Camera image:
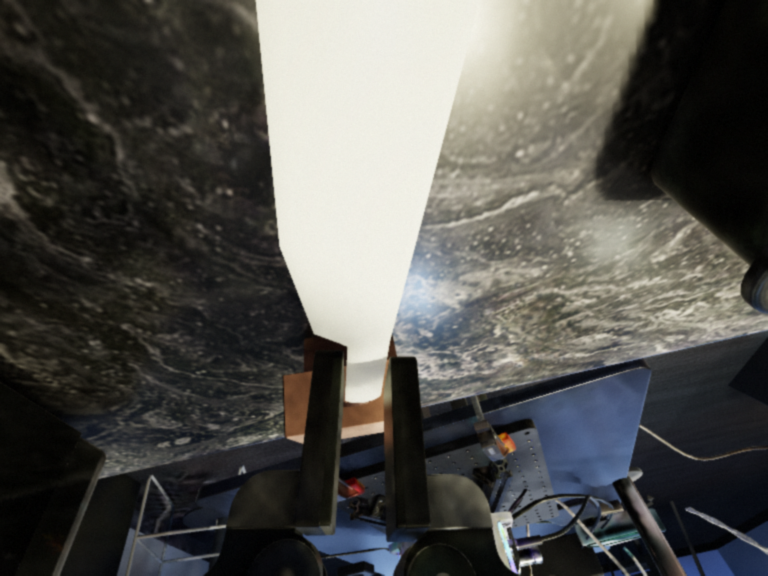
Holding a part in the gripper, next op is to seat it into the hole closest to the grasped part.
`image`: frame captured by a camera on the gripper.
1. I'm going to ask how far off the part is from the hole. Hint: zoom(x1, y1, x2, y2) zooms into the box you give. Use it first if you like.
zoom(320, 350, 430, 460)
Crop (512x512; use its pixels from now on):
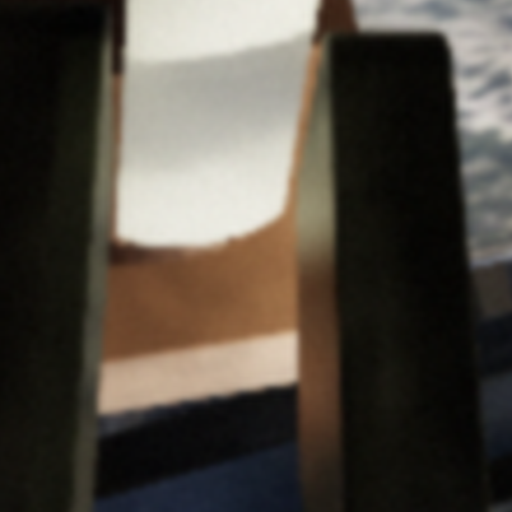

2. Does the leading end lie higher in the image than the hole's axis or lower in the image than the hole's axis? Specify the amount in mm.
Lower, 1.5 mm

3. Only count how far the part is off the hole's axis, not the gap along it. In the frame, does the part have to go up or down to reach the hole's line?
It has to go up in the frame.

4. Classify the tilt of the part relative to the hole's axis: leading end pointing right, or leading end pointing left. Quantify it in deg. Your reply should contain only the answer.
Left, 3°

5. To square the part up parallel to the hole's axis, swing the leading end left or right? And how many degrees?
Right, 3°
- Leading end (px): [201, 236]
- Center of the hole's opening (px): [157, 248]
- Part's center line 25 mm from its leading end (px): [200, 172]
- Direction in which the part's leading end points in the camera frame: [-0.04, 0.44, 0.90]
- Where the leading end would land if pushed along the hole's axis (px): [212, 265]
